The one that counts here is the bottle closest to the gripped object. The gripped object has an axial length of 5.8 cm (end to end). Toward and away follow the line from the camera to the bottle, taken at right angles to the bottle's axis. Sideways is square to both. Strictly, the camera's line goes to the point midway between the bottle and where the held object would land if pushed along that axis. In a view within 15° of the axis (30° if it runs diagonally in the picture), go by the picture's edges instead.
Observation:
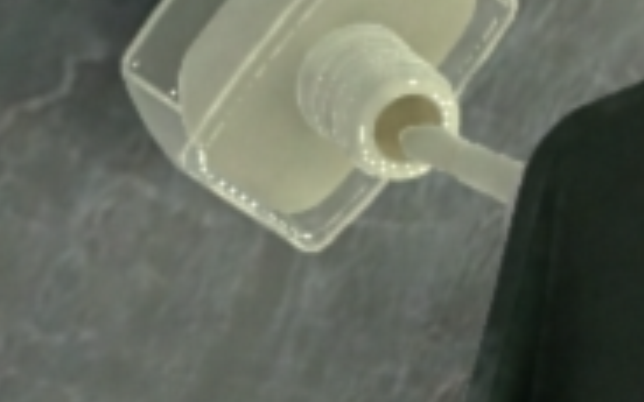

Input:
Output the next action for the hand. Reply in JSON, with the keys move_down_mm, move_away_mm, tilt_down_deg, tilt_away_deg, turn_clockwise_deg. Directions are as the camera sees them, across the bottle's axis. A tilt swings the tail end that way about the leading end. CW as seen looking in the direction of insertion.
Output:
{"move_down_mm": -0.4, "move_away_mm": 0.2, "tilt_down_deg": 8, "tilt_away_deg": -3, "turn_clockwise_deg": 0}
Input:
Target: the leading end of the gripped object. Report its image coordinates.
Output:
(409, 135)
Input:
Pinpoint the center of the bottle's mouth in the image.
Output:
(408, 128)
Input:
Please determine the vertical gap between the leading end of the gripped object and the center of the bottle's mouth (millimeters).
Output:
1.2 mm
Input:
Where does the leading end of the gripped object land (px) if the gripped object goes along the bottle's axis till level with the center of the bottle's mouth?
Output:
(404, 131)
